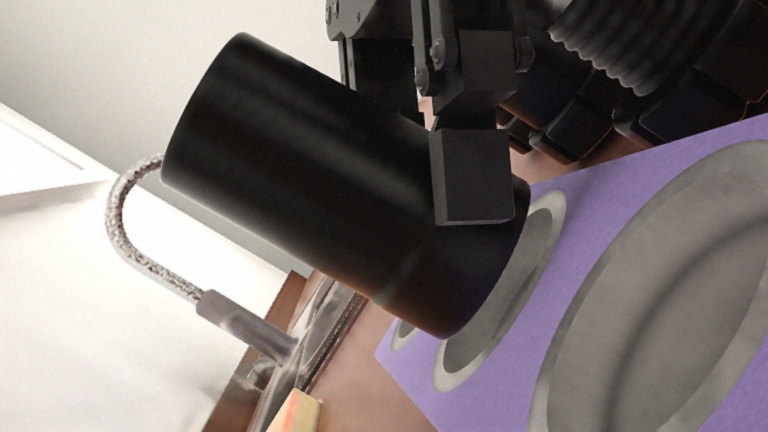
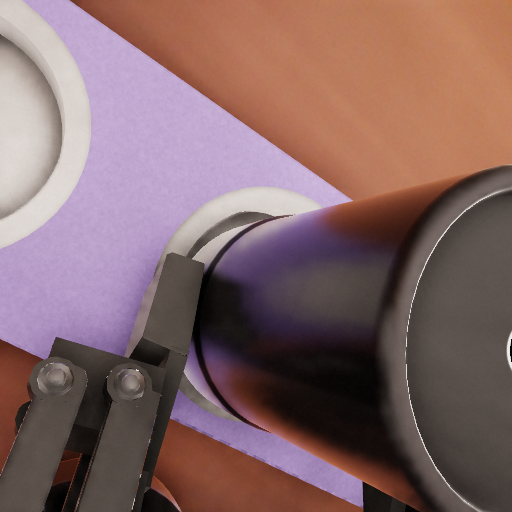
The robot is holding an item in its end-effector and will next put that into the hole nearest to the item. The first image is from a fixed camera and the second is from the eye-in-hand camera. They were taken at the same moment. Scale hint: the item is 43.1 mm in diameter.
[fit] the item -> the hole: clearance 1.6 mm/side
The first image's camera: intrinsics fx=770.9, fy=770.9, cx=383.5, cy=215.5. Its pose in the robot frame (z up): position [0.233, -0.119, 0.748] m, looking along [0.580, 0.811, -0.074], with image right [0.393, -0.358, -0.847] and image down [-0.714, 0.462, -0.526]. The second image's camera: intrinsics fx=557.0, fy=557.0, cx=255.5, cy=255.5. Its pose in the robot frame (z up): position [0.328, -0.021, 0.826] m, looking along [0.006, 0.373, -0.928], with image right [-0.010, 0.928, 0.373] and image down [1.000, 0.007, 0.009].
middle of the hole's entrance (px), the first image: [495, 289]
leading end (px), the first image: [482, 260]
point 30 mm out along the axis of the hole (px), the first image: [390, 224]
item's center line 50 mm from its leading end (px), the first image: [298, 159]
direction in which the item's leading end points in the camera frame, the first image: [0.87, 0.48, 0.11]
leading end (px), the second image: [263, 319]
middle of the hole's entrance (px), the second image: [267, 304]
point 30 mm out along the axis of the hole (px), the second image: [328, 318]
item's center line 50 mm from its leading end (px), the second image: [398, 334]
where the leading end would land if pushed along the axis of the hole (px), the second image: [252, 315]
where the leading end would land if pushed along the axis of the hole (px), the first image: [505, 274]
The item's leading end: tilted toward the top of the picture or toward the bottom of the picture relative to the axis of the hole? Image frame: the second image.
down
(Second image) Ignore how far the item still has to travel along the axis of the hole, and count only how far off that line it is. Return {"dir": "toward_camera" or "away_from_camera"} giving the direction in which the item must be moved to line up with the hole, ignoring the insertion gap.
{"dir": "away_from_camera"}
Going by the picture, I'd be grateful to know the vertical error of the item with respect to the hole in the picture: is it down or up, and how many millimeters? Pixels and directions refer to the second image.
Down, 3.4 mm
